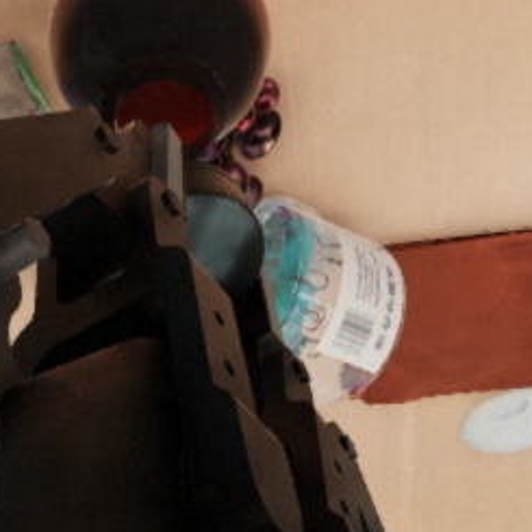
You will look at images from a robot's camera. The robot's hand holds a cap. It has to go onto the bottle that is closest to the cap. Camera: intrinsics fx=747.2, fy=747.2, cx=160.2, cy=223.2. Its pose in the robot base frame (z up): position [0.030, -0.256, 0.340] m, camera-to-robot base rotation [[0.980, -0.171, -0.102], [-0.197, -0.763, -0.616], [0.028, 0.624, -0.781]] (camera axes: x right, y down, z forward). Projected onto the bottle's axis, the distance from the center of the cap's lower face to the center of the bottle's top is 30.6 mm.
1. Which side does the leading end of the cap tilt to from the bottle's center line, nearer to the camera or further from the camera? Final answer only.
further
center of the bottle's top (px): [164, 111]
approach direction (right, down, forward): [-0.03, -0.62, 0.78]
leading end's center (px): [184, 222]
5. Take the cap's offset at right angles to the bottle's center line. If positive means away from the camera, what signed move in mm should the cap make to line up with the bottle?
-12.0 mm
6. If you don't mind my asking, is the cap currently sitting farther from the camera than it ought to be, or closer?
farther
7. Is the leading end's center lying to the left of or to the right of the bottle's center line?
right
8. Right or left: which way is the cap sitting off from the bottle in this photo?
right
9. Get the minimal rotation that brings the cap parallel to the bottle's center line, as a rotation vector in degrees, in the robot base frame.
[12, -9, 0]
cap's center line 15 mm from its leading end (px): [195, 252]
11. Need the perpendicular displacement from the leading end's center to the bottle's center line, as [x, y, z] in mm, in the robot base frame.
[-1.4, 12.3, 0.0]
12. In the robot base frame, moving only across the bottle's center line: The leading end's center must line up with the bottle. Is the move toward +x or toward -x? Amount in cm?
-x, 0.14 cm
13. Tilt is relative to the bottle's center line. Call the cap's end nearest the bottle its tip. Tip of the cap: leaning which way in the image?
Left
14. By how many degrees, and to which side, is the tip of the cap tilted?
7.0° to the left
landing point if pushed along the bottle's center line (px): [178, 150]
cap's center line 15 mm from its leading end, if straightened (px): [188, 266]
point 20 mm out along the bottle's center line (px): [166, 155]
